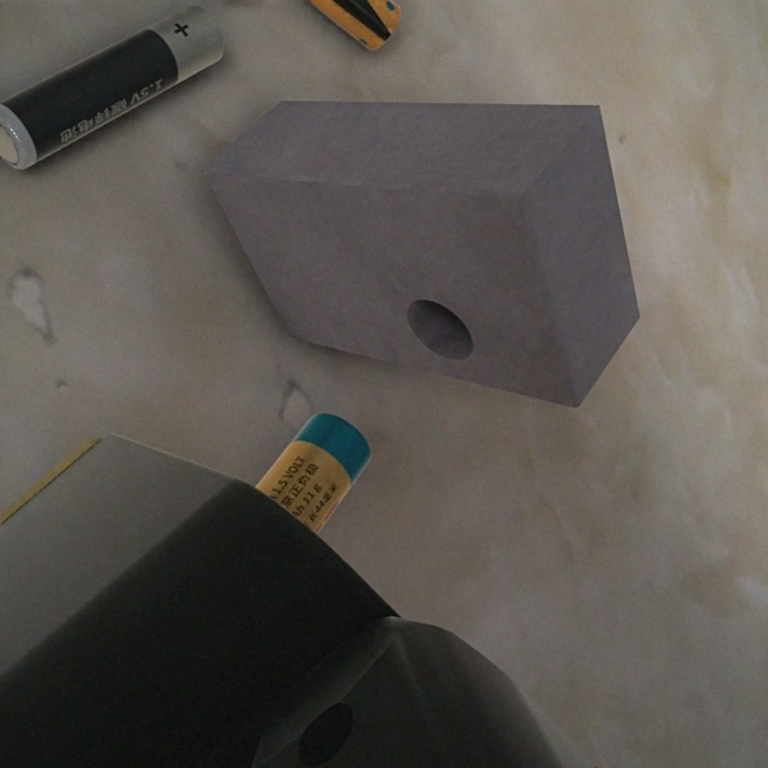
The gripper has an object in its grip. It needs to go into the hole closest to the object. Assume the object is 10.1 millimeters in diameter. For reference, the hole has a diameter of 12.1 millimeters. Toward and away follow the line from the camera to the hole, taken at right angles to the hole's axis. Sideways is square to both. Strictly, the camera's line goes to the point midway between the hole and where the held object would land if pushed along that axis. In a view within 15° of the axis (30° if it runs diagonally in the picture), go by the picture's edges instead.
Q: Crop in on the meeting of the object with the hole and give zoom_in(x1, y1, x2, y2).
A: zoom_in(210, 210, 570, 570)
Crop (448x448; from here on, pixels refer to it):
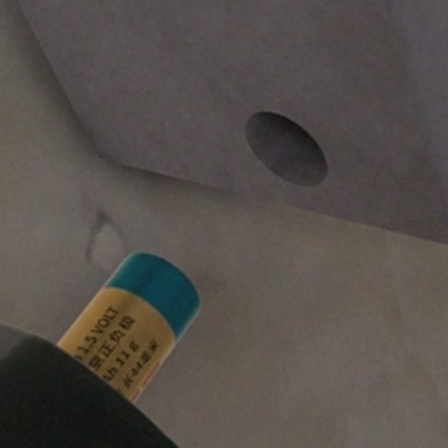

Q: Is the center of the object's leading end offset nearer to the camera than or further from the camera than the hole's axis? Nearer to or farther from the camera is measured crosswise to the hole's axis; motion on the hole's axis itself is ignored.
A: nearer

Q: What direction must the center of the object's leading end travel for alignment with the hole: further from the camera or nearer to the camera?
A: further

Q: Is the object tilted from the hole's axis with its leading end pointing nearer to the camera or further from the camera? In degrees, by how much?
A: 5° further

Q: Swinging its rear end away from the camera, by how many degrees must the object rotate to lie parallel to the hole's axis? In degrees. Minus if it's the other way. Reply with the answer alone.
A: +5

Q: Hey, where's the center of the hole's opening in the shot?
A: (285, 149)

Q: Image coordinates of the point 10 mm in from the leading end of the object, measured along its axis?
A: (116, 345)

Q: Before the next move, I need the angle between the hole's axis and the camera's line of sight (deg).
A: 57

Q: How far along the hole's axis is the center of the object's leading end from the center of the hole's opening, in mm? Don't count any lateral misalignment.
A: 25 mm

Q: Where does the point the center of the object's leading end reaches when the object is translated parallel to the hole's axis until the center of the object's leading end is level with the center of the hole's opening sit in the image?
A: (287, 137)

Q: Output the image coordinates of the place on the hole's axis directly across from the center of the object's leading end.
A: (166, 291)

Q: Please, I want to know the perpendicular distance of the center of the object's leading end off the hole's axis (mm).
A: 3
